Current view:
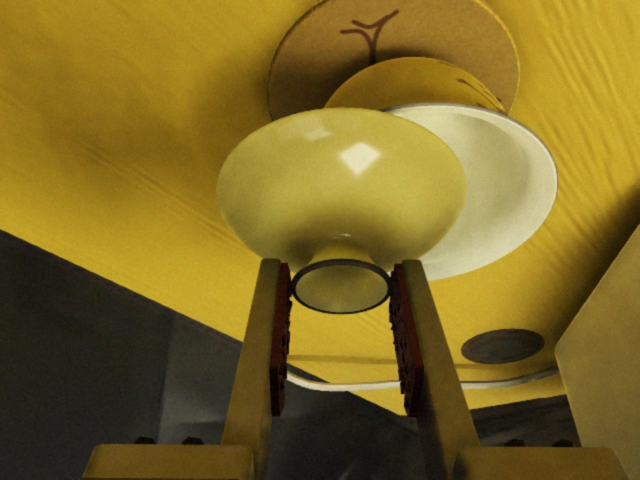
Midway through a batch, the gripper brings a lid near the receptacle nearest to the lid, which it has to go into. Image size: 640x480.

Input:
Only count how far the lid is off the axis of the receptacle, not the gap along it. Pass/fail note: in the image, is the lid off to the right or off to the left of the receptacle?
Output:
Off to the left
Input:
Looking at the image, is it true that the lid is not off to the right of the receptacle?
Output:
Yes
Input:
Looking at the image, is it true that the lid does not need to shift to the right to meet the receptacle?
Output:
No
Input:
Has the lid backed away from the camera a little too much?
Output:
No
